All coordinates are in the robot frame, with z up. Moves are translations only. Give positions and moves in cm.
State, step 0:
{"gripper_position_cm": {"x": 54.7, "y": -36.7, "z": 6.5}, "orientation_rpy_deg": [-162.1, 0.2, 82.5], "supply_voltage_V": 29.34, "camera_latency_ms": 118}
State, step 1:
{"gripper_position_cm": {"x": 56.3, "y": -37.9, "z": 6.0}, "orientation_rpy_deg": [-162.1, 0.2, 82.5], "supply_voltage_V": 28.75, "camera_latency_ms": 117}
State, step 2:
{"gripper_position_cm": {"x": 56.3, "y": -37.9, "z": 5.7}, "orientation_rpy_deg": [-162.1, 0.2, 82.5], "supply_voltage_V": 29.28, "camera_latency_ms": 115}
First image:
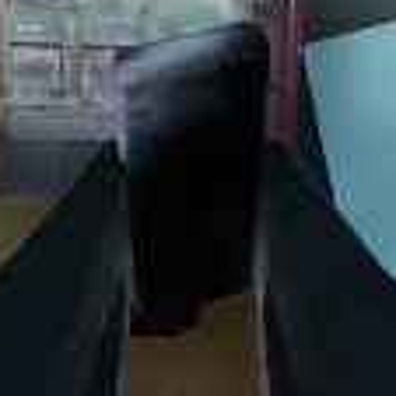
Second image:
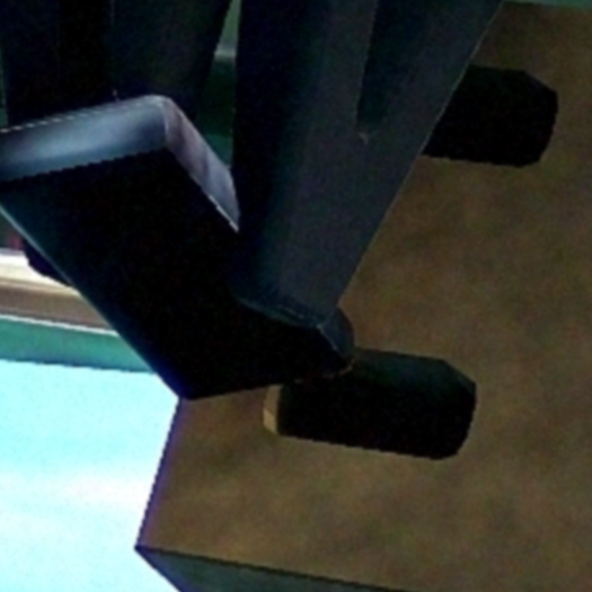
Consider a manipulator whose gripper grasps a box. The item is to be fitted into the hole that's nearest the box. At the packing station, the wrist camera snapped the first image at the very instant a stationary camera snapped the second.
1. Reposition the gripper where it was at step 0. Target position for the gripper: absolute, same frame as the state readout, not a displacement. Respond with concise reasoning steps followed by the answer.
Now at {"x": 56.3, "y": -37.9, "z": 5.7}
Move by {"x": -1.6, "y": 1.2, "z": 0.8}
x: 56.3 - 1.6 = 54.7
y: -37.9 + 1.2 = -36.7
z: 5.7 + 0.8 = 6.5
Final answer: {"x": 54.7, "y": -36.7, "z": 6.5}
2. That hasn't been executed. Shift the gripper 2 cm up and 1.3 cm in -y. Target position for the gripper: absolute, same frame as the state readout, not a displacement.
{"x": 56.3, "y": -39.2, "z": 7.7}
